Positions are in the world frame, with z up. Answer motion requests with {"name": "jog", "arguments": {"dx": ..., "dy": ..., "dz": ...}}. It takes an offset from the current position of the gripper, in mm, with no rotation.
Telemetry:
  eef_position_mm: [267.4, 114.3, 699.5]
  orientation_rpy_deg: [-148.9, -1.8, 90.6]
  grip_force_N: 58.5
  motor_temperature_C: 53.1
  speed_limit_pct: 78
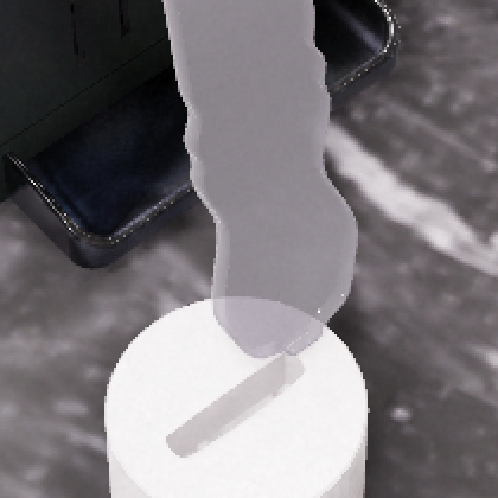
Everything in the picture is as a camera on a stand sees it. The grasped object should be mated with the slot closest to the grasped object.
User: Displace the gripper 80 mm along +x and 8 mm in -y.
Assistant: {"name": "jog", "arguments": {"dx": 80.0, "dy": -8.0, "dz": 0.0}}
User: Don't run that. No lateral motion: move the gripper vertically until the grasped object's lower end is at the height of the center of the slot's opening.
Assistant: {"name": "jog", "arguments": {"dx": 0.0, "dy": 0.0, "dz": -0.8}}
